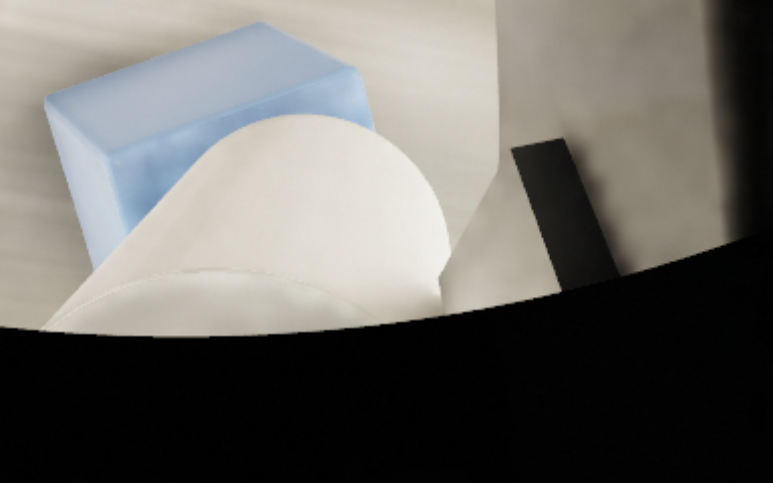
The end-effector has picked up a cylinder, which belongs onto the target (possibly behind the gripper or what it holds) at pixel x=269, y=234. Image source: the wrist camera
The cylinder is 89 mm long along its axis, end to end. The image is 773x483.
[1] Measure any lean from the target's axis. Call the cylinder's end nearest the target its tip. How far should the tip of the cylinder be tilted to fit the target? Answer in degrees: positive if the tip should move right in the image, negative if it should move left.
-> -24°

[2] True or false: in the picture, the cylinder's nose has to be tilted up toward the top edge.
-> True

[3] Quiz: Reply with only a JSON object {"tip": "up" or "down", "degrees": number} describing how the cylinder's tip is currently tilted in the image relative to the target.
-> {"tip": "down", "degrees": 8}
